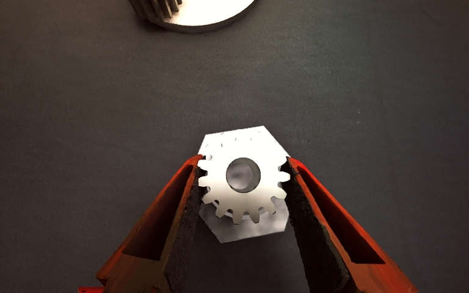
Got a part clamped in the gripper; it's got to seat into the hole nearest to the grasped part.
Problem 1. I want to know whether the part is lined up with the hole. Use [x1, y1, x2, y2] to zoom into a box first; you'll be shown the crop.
[160, 120, 300, 260]
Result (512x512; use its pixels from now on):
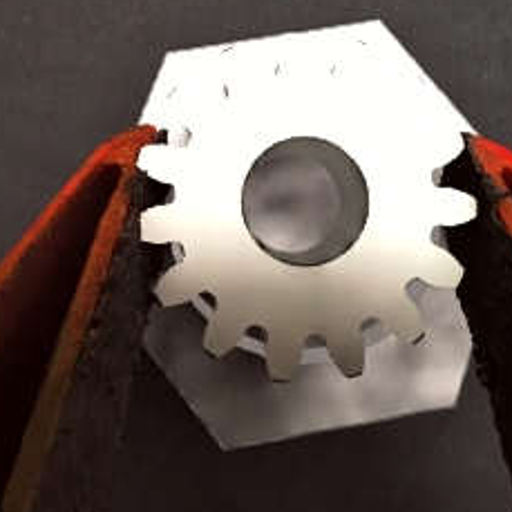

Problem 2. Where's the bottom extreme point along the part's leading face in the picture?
(292, 344)

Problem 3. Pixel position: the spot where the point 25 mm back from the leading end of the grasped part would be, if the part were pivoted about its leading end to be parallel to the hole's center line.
(302, 201)

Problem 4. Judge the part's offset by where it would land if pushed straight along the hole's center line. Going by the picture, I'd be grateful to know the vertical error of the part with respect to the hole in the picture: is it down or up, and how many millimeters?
Up, 3.3 mm

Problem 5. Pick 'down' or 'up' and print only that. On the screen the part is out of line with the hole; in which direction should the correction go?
down

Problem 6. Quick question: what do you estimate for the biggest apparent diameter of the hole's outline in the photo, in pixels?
273 px

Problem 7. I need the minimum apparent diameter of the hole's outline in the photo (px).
266 px

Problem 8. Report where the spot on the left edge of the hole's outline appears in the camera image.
(170, 223)

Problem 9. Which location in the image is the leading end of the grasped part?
(291, 202)

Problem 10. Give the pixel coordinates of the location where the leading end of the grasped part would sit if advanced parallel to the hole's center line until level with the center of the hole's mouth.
(289, 203)

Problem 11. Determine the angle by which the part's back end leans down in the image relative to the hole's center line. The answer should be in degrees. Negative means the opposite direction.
0

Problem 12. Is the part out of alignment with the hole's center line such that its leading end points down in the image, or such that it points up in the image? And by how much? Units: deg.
0 degrees

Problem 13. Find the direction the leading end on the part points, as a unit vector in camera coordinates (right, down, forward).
[-0.04, 0.17, 0.99]

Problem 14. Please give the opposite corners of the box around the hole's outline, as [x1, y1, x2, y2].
[172, 91, 440, 363]

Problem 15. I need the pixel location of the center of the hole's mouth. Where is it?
(305, 223)

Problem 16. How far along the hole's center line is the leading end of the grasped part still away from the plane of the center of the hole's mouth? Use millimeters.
Can't tell exactly when looking along the axis: probably 3 to 15 mm. A side view would settle it.

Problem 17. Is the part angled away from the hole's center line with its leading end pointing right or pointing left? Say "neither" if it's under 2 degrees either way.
neither
